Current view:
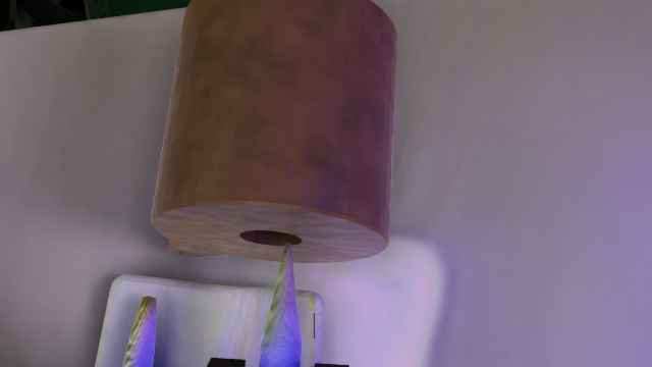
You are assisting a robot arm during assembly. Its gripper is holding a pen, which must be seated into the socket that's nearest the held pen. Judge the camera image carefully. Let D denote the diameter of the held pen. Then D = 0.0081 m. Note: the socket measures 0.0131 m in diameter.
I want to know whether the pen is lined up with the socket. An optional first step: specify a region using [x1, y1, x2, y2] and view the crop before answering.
[220, 197, 390, 367]
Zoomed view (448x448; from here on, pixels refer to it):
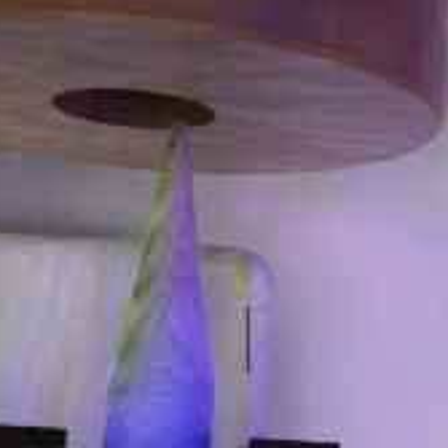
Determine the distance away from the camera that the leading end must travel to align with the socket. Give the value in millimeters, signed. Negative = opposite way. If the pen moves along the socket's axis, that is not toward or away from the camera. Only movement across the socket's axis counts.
1
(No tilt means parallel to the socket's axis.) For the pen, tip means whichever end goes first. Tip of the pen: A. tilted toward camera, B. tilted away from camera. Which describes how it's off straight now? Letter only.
B
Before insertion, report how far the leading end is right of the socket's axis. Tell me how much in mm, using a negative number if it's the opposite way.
4
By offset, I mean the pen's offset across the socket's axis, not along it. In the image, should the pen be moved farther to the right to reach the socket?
No
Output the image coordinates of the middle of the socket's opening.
(133, 109)
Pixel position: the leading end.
(180, 122)
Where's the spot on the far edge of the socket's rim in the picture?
(133, 127)
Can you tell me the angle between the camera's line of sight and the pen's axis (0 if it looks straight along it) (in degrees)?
74 degrees
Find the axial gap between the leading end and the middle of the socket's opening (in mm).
1 mm
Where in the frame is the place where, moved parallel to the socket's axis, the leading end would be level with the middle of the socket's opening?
(181, 111)
